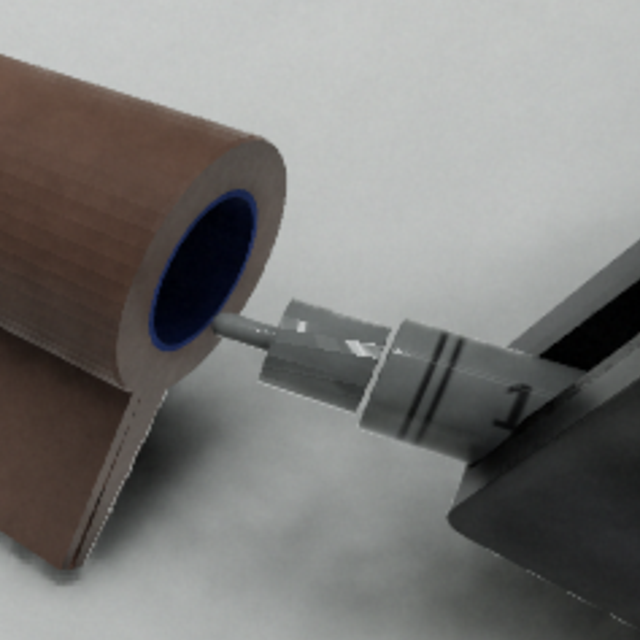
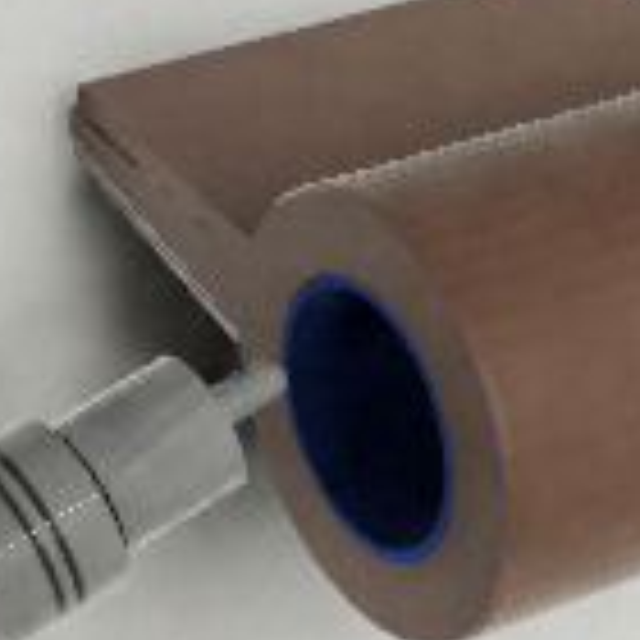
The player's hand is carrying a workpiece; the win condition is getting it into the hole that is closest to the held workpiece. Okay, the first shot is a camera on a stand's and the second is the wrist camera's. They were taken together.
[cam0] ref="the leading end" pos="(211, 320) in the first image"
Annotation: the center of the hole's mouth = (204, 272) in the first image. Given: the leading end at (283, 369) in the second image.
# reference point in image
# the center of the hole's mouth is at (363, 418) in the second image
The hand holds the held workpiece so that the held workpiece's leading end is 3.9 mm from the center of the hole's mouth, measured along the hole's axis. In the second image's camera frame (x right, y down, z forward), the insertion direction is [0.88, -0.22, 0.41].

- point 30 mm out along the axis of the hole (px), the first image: (495, 393)
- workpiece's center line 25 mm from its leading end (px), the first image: (474, 402)
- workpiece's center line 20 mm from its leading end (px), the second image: (32, 525)
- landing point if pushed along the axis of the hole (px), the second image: (333, 353)
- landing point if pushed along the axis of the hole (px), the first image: (179, 306)
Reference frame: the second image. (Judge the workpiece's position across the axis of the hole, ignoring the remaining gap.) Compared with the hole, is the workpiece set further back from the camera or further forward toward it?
Further back
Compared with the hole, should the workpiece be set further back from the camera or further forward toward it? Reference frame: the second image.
Further forward
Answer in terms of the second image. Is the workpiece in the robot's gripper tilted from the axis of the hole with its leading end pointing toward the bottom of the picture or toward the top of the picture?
up
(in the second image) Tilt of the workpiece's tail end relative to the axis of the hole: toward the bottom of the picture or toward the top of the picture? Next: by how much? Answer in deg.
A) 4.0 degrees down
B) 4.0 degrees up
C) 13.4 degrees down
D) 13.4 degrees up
C
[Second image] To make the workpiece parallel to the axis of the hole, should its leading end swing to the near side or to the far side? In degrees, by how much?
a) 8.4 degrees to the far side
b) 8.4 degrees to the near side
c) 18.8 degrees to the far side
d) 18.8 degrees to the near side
a
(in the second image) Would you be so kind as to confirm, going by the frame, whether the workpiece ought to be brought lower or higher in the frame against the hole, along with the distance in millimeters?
Lower, 5 mm
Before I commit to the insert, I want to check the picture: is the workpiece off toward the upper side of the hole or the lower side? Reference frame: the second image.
It's off toward the upper side in the picture.
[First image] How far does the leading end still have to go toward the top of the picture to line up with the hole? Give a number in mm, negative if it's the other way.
4
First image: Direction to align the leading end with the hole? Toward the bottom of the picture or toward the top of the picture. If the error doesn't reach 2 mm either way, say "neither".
up
